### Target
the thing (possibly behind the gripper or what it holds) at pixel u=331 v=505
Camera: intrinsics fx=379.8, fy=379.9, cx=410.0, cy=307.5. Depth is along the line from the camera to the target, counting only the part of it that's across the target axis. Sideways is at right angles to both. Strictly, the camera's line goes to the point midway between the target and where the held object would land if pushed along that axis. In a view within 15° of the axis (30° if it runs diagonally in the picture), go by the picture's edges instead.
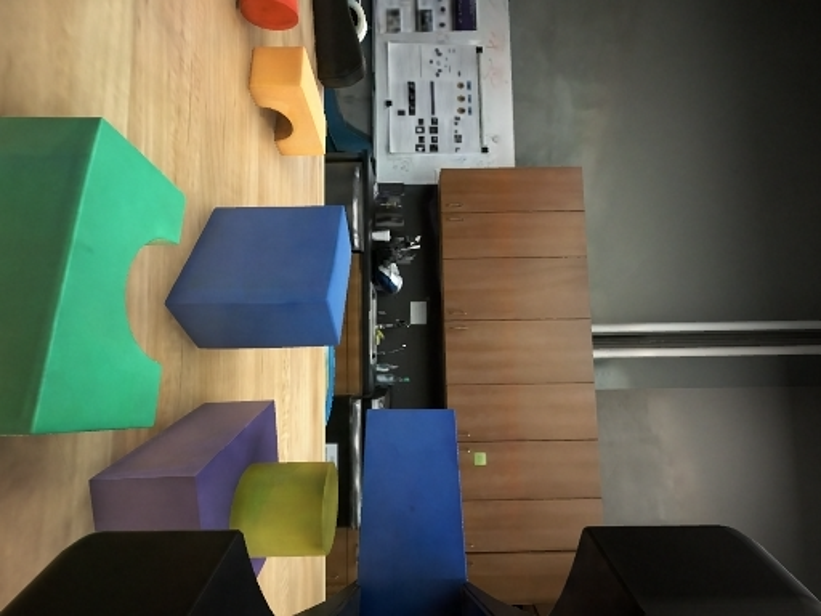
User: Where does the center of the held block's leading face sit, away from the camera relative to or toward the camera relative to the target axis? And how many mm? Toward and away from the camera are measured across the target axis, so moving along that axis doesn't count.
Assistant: Unclear from this view: probably between 18 mm toward and 2 mm toward. I'd look again from closer, or from another side.
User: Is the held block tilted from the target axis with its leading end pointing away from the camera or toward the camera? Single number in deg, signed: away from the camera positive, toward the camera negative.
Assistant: -1
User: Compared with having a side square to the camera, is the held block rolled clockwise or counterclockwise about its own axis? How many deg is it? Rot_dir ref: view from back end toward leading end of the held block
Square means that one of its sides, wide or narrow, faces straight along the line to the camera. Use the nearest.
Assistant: 3 degrees clockwise
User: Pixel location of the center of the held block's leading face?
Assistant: [369, 519]
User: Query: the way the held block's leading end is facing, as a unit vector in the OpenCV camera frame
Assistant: [-1.00, 0.00, -0.01]
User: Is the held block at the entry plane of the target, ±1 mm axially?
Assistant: no
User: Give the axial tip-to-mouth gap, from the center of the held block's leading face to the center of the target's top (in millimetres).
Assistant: 18
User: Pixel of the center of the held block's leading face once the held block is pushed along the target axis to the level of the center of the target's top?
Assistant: [327, 520]
